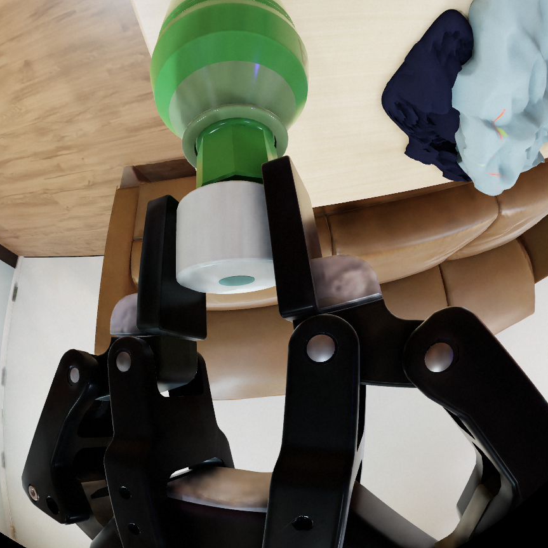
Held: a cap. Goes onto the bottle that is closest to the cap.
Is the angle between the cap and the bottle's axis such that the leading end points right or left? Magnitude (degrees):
left, 1°
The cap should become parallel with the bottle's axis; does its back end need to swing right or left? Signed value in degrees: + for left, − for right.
1
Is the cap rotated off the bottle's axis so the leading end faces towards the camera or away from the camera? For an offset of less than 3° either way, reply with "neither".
neither
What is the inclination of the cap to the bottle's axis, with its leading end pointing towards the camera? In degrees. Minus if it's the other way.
2
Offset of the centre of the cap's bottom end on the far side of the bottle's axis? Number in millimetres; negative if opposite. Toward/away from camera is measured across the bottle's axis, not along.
2.1
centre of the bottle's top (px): (239, 198)
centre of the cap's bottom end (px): (230, 209)
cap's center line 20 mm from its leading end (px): (236, 278)
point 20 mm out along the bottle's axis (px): (245, 266)
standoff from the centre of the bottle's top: 2.2 mm
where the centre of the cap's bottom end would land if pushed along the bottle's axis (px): (230, 202)
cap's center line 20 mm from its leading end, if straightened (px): (235, 278)
